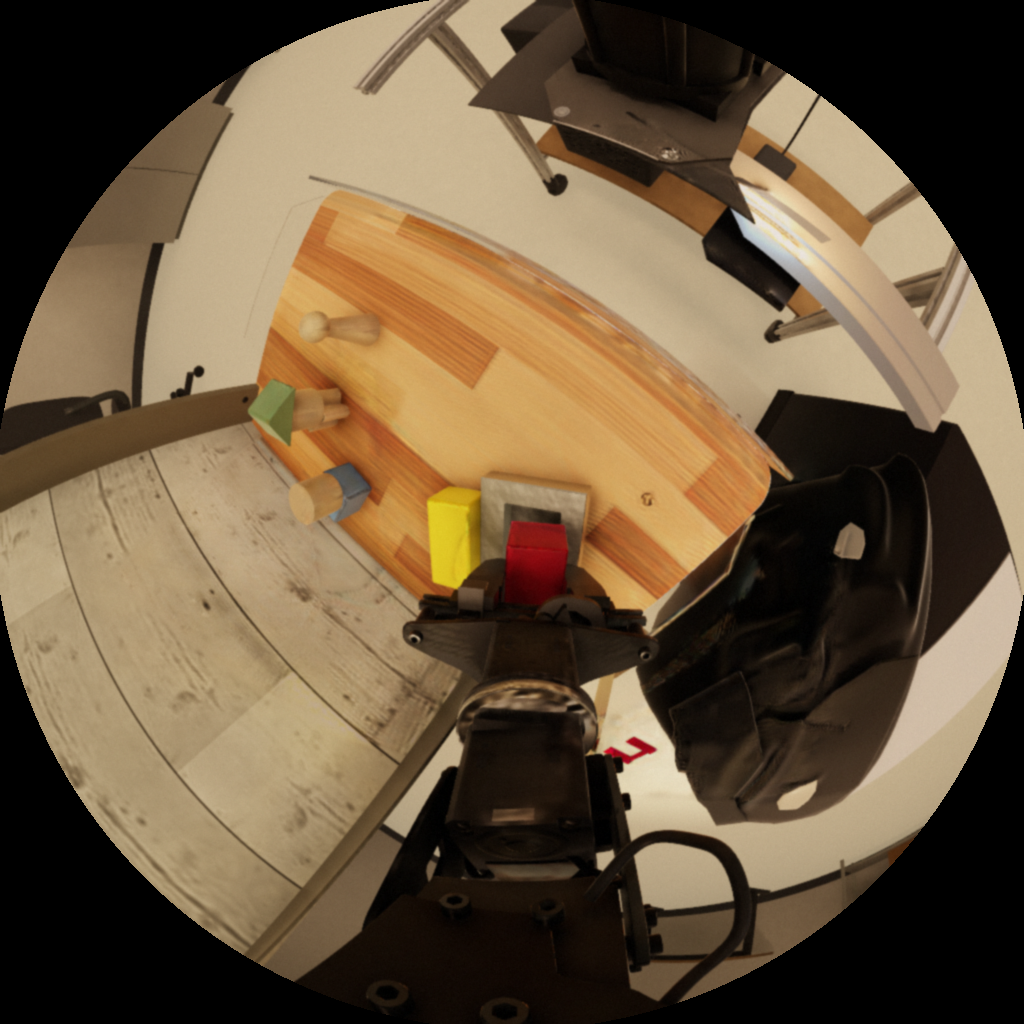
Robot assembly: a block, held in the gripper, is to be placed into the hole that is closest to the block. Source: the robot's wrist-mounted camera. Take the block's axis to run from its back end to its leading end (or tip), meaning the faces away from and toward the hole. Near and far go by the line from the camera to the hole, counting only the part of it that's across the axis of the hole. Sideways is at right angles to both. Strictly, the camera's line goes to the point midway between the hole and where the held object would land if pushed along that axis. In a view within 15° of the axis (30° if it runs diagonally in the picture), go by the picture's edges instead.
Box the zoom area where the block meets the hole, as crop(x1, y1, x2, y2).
crop(460, 460, 680, 680)
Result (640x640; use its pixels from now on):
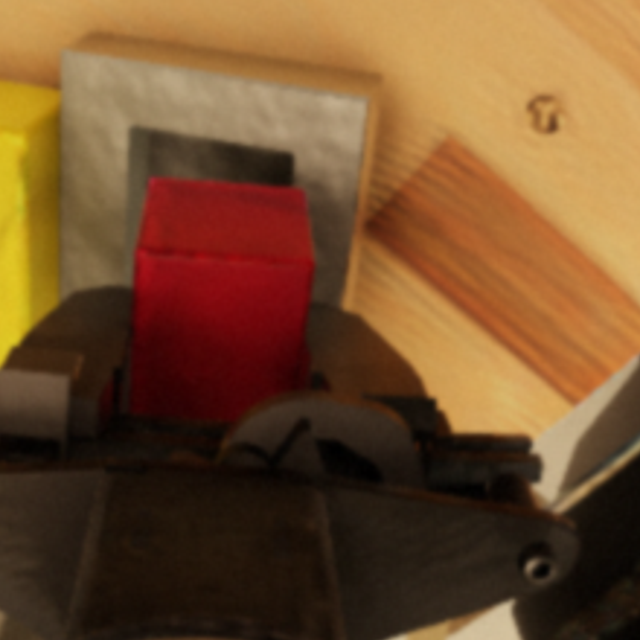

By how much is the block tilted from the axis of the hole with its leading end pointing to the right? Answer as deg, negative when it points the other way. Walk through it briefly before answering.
Leading end at (215, 322)
20 mm back along its center line: (212, 379)
If it were straight, that would be at (181, 375)
The difference has a component of 27.5 px to the right
At about 5.52 px/mm, that's 27.5 / 5.52 = 5.0 mm
Its back end leans asin(5.0 / 20) = 14° that way, so its leading end points to the left
Answer: -14

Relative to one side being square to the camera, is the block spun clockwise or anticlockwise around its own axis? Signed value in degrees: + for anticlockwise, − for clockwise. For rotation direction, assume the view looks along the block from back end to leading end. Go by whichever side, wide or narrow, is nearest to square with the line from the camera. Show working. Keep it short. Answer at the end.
Across its leading end, its midline runs from (141, 316) to (288, 327)
Square to the camera, that would run from (141, 318) to (288, 325)
So it's rolled about 2° clockwise
Answer: -2

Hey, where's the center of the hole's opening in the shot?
(200, 287)

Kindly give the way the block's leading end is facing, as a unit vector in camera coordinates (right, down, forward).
[0.08, -0.37, 0.93]

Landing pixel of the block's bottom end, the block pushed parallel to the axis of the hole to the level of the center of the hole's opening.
(229, 299)

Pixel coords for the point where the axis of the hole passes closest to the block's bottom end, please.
(185, 308)

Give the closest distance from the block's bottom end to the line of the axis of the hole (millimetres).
6.5 mm
